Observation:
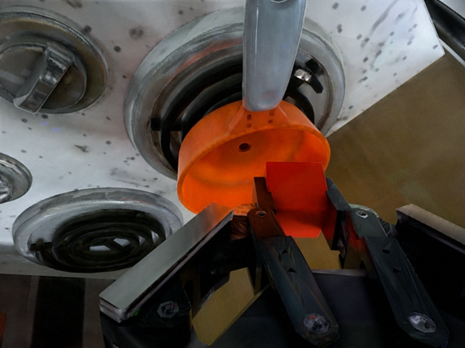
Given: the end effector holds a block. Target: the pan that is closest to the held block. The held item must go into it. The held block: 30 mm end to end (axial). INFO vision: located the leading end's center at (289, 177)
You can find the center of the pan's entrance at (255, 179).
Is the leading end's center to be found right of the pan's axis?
yes

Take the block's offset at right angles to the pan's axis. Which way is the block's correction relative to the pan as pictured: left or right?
Left

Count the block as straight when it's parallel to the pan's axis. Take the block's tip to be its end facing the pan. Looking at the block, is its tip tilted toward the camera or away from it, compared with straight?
away

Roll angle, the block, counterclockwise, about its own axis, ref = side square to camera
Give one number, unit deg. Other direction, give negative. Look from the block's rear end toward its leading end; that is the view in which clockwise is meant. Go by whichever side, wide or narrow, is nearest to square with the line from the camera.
-13.5

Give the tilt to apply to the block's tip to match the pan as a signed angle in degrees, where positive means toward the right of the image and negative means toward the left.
-12.9°

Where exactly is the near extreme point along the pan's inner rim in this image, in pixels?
(235, 136)

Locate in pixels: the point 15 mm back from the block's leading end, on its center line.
(292, 200)

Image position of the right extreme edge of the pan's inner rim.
(326, 153)

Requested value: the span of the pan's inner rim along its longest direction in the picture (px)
148

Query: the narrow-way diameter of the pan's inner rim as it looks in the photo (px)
79

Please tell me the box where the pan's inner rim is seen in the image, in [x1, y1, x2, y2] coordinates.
[182, 128, 325, 215]

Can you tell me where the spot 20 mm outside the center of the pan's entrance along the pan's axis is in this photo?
(266, 209)

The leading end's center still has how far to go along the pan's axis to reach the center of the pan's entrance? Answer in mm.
6 mm
